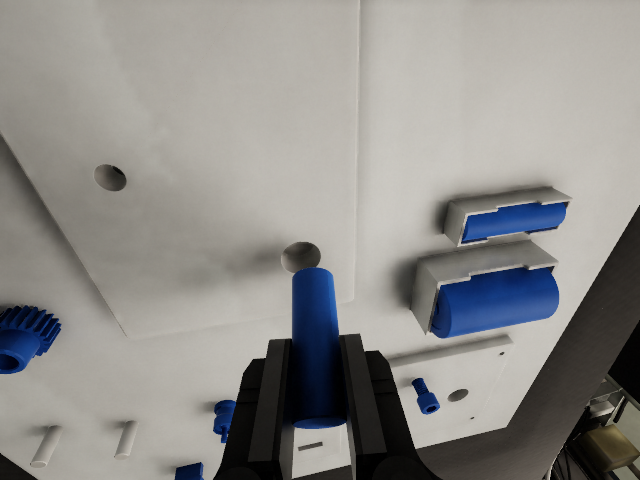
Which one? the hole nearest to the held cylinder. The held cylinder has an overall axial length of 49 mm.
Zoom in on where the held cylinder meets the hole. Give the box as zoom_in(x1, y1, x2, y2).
zoom_in(160, 210, 400, 450)
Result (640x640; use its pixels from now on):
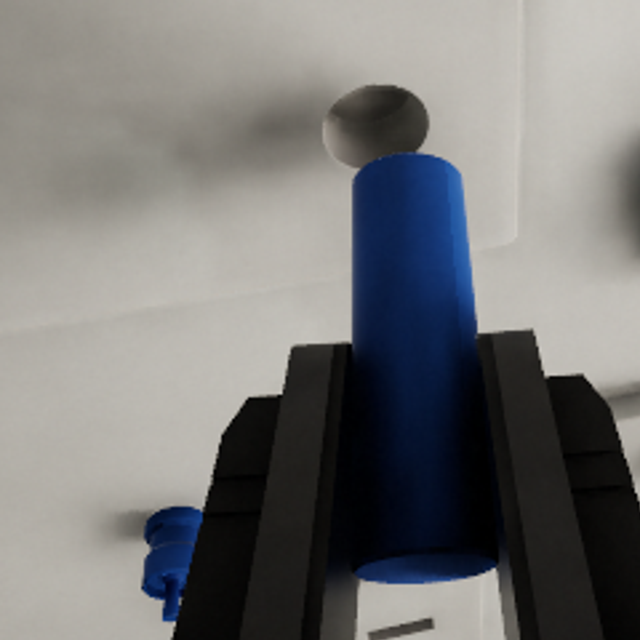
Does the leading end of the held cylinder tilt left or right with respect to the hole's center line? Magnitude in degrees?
Right, 9°
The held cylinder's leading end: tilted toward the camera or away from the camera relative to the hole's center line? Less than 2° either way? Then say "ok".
Toward
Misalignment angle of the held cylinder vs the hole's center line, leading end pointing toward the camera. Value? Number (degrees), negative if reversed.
14
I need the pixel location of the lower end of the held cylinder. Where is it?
(407, 182)
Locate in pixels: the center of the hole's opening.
(376, 129)
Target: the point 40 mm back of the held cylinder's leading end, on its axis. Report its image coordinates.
(421, 476)
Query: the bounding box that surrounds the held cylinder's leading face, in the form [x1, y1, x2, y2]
[352, 150, 462, 212]
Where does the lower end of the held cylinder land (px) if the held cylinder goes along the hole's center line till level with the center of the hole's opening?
(393, 125)
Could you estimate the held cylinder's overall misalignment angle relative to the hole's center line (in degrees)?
17°
